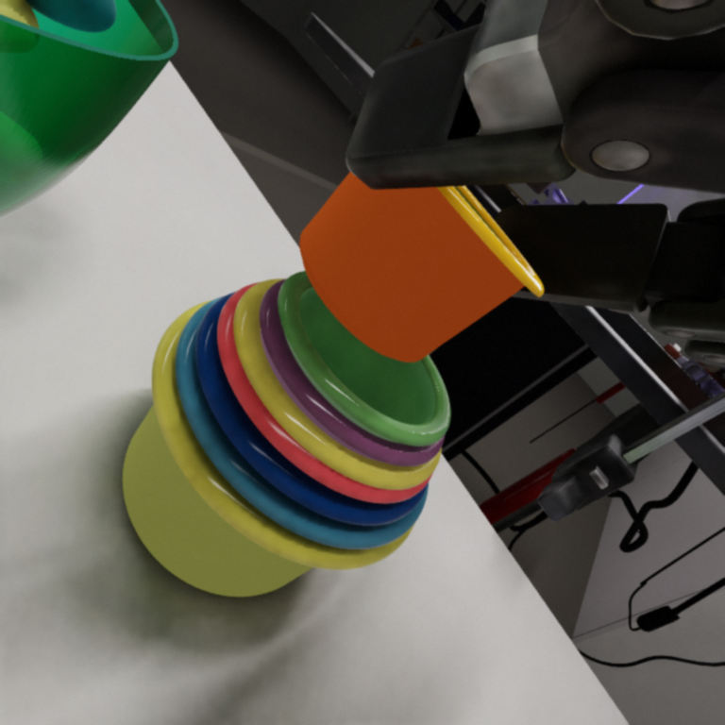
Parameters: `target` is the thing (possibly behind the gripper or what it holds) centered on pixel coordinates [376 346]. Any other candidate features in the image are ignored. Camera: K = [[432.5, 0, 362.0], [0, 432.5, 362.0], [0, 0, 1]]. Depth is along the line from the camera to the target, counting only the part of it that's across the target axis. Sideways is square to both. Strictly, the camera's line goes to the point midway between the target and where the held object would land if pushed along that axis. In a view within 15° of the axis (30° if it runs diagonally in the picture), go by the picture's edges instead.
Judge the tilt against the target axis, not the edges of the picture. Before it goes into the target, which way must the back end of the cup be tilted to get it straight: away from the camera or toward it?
The back end must be tilted 2° toward the camera.
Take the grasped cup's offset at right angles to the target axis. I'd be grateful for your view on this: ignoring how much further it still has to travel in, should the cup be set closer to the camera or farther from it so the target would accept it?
closer
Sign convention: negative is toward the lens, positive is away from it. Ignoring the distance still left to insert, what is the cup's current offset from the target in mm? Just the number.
1.1
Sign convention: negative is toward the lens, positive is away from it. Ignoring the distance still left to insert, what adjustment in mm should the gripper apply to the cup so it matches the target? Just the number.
-1.1
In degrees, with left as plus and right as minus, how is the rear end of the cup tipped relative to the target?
-4°
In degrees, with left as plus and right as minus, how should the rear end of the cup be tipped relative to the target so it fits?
+4°
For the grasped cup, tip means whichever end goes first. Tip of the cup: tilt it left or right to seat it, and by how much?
Right by 4°
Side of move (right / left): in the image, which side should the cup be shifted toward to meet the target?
Right
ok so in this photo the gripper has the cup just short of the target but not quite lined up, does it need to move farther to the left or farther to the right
farther to the right
